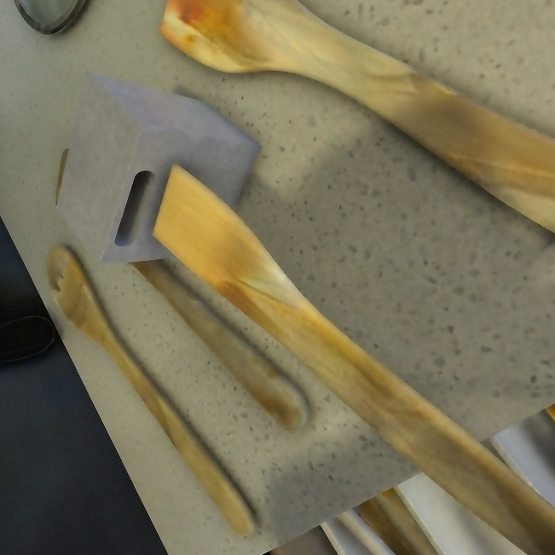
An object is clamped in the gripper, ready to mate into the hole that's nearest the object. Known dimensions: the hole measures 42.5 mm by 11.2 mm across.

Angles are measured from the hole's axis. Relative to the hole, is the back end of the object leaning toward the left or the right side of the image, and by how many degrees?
Toward the right side, 5 degrees

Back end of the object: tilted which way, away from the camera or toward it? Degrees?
Toward the camera, 2°

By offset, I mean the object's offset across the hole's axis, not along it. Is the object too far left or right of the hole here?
right

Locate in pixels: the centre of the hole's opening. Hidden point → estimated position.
(134, 210)

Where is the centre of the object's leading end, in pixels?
(164, 200)

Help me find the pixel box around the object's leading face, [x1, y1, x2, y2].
[149, 163, 179, 234]

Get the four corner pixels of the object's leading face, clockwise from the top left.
(170, 163), (179, 164), (158, 234), (149, 234)

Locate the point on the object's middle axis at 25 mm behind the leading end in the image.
(196, 227)

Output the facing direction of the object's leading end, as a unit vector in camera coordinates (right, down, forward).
[-0.69, -0.58, 0.43]

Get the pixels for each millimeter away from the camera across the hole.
1.6

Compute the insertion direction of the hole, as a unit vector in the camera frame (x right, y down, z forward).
[-0.64, -0.65, 0.41]

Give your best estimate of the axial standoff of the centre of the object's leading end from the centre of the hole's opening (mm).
4.1

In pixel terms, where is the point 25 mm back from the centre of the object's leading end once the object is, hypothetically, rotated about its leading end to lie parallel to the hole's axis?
(193, 231)

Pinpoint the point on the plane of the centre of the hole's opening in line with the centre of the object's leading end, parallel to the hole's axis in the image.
(159, 195)

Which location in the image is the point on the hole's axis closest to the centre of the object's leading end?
(139, 215)
